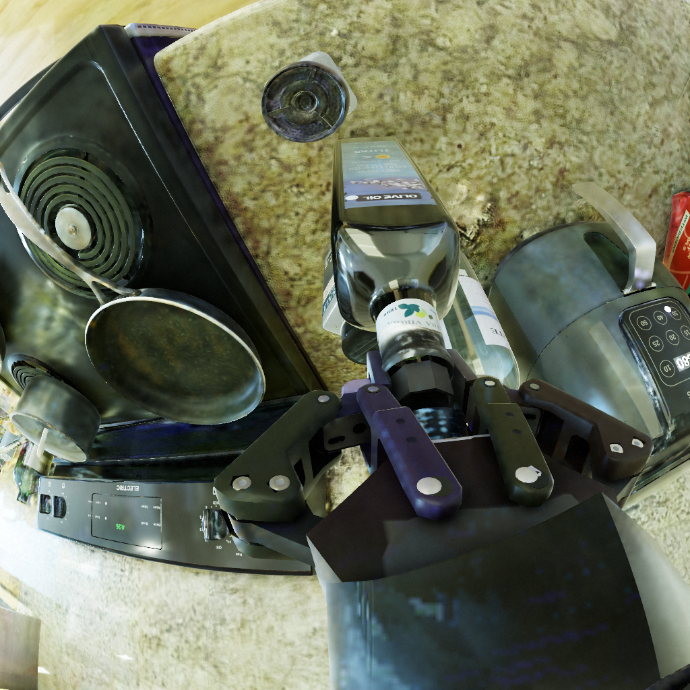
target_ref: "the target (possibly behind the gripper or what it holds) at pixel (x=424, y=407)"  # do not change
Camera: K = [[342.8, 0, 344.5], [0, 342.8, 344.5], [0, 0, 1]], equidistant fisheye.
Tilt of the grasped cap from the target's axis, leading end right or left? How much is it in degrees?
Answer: Right, 3°
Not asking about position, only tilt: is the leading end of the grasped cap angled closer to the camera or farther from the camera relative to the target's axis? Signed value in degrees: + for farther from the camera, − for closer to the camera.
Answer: -10
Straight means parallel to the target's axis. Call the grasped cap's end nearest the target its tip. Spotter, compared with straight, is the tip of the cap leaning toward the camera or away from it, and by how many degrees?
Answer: Toward the camera, 10°
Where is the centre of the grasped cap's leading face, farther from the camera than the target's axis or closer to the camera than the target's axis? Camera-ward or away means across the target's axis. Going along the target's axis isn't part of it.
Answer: Farther
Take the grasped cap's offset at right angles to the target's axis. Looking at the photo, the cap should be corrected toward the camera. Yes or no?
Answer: Yes
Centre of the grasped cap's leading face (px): (426, 422)
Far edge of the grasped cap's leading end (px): (428, 433)
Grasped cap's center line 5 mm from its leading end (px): (428, 433)
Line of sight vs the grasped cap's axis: 71°
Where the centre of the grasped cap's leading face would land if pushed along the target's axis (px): (424, 411)
